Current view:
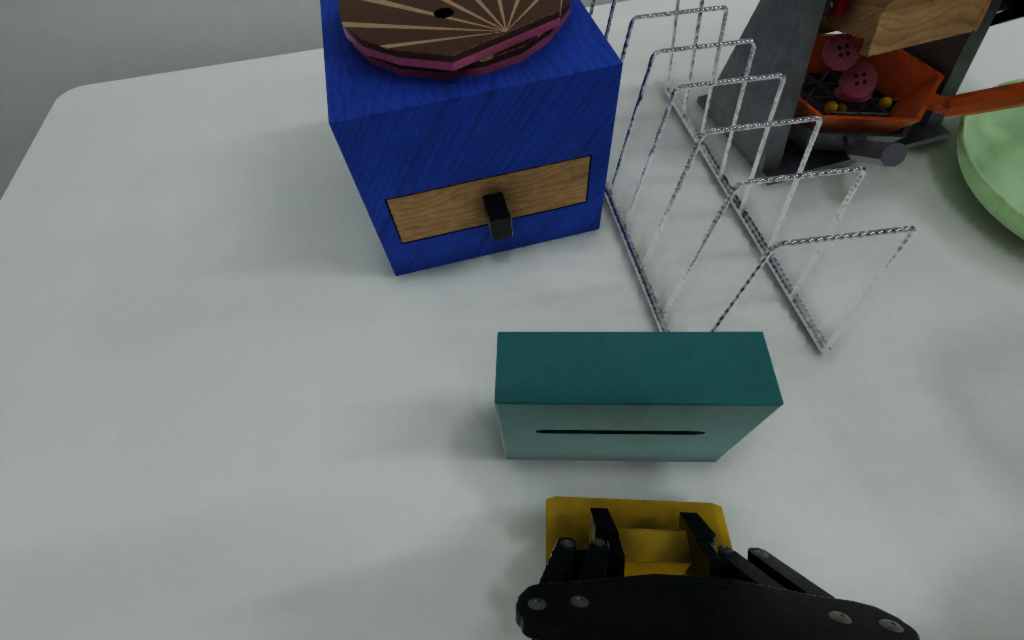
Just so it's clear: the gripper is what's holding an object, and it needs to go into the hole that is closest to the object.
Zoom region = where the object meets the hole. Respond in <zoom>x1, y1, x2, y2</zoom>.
<zoom>510, 290, 840, 620</zoom>
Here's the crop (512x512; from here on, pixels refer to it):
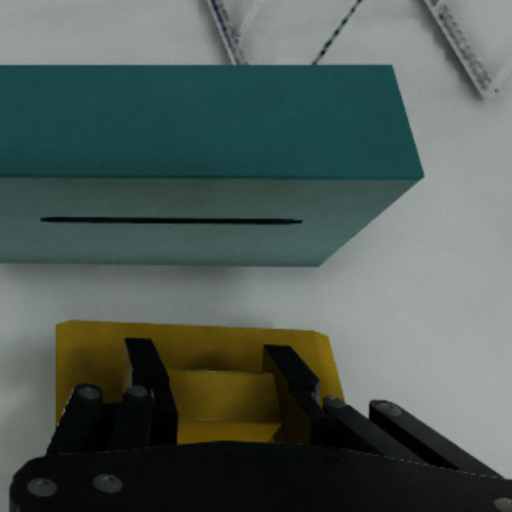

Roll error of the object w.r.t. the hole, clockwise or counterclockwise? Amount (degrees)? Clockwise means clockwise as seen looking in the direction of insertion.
1.1 degrees clockwise

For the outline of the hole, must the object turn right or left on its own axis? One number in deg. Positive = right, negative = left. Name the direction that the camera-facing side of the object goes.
-1.1

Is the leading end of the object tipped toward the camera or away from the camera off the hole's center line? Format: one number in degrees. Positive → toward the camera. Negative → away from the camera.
-11.8

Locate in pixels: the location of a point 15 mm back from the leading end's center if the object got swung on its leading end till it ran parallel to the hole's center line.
(196, 389)

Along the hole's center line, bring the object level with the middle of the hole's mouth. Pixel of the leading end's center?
(179, 227)

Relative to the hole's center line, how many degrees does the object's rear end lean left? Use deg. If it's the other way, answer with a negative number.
-1.1

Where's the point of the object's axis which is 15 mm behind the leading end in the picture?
(197, 386)

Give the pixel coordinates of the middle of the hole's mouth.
(169, 220)

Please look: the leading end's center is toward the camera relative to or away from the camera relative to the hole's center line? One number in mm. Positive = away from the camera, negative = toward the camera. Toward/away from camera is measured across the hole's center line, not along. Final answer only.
6.4

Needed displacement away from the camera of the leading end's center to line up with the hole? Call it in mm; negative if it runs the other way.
-6.4

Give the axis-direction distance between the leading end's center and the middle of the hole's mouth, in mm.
27.0

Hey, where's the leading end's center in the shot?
(190, 327)

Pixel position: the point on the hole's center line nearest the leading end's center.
(179, 322)

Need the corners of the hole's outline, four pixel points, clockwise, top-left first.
(39, 216), (304, 219), (299, 224), (39, 222)
